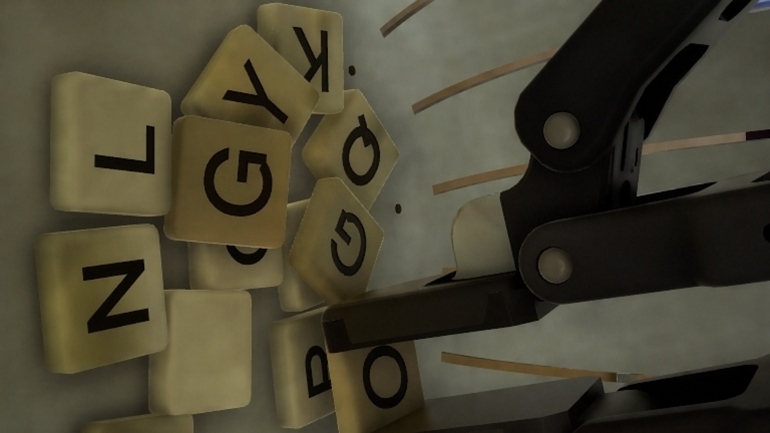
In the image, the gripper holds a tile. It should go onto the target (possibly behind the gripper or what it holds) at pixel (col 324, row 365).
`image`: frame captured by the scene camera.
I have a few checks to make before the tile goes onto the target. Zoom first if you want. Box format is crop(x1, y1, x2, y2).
crop(270, 213, 490, 433)
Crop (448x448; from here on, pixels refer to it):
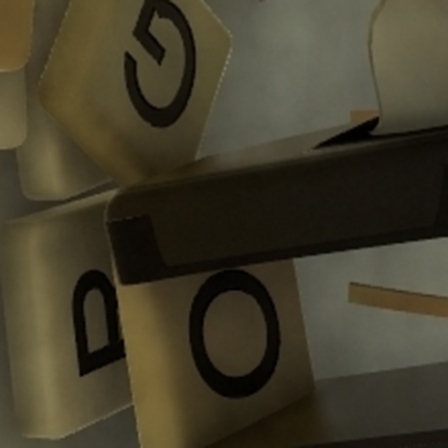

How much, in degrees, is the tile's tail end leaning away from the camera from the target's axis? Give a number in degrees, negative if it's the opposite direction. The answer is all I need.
-11

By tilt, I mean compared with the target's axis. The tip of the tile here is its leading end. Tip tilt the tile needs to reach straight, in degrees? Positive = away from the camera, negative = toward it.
-11°

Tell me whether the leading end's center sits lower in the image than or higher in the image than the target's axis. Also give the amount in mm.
2 mm lower

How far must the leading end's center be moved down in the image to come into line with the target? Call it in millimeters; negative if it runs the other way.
-2

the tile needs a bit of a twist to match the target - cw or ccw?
ccw

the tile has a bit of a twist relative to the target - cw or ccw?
cw

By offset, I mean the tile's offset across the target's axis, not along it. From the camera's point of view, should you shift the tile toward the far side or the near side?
The near side

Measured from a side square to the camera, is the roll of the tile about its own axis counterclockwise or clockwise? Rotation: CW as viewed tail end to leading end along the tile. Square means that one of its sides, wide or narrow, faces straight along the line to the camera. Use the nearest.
Counterclockwise
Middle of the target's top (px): (110, 309)
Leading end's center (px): (198, 334)
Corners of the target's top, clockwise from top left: (33, 223), (159, 185), (179, 387), (55, 445)
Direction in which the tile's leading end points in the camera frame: [-0.73, 0.19, 0.66]
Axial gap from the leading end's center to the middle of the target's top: 8 mm
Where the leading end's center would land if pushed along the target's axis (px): (123, 331)
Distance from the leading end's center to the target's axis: 3 mm
